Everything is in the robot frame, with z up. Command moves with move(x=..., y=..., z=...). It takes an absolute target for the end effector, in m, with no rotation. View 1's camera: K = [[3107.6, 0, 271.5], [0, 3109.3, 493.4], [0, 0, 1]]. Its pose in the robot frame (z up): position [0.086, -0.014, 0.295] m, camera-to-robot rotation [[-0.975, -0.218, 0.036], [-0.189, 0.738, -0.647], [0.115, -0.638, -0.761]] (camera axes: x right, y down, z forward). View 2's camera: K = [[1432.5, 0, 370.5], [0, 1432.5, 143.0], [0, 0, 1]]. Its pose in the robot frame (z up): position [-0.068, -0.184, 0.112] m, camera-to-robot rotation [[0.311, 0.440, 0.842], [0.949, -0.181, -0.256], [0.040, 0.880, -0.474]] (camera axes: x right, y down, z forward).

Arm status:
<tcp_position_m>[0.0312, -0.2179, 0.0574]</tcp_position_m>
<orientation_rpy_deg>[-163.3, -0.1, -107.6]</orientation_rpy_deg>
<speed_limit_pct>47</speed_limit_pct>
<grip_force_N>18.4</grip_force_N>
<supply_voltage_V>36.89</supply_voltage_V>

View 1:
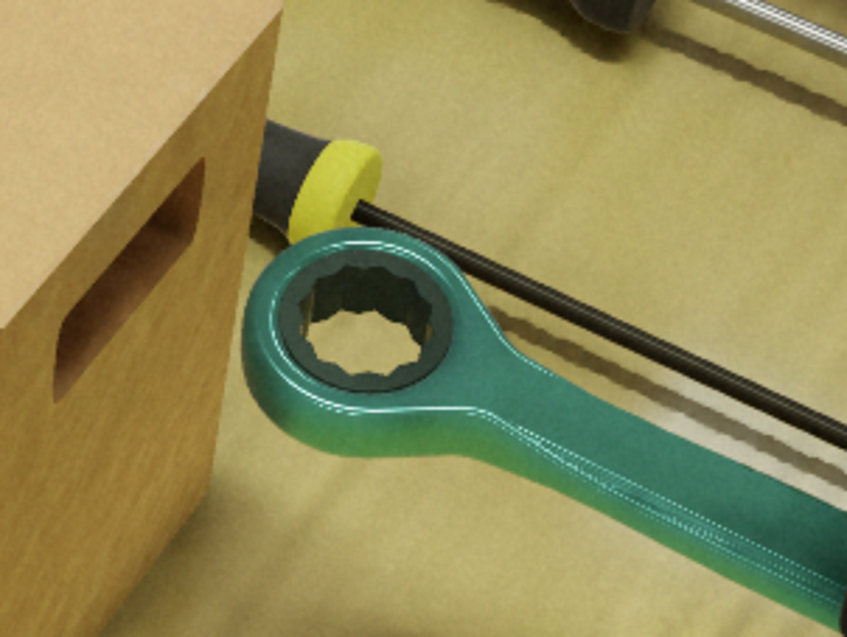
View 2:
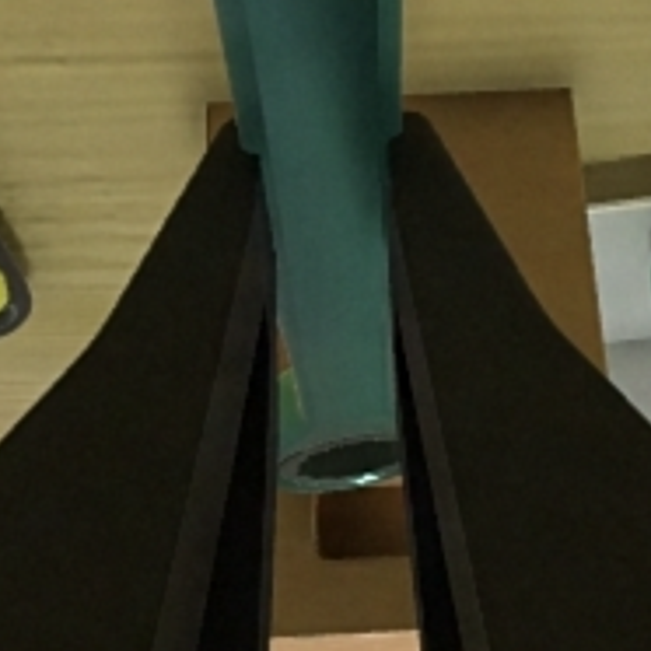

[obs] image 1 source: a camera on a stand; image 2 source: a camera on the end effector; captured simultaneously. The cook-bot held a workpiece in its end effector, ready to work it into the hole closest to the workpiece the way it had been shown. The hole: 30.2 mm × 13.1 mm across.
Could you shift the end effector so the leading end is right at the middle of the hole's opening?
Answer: move(x=0.0438, y=-0.2118, z=0.0614)
